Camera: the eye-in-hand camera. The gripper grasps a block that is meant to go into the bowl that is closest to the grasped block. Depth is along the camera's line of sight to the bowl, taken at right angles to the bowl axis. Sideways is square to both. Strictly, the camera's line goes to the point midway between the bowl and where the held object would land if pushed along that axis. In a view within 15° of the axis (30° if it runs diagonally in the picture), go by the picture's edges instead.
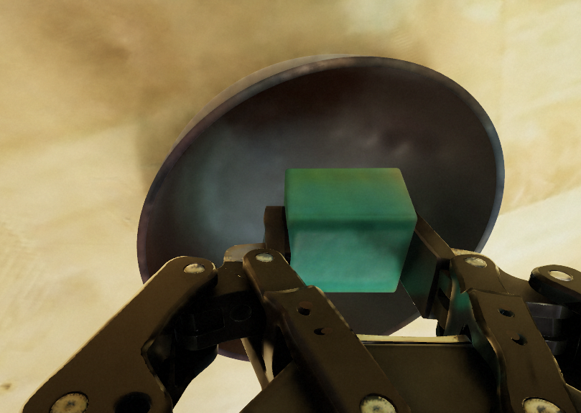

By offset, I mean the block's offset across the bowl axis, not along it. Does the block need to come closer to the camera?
No.
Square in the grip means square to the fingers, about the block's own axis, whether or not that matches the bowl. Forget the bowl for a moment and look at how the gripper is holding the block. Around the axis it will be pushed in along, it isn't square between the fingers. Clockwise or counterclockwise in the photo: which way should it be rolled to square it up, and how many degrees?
clockwise, 2 degrees
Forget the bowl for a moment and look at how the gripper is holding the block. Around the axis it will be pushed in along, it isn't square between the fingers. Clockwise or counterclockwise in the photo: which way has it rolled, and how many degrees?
counterclockwise, 2 degrees
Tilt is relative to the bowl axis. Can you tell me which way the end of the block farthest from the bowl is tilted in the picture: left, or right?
Left
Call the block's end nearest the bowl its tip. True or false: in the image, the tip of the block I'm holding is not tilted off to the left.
True
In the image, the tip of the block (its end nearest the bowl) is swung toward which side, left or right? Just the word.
right
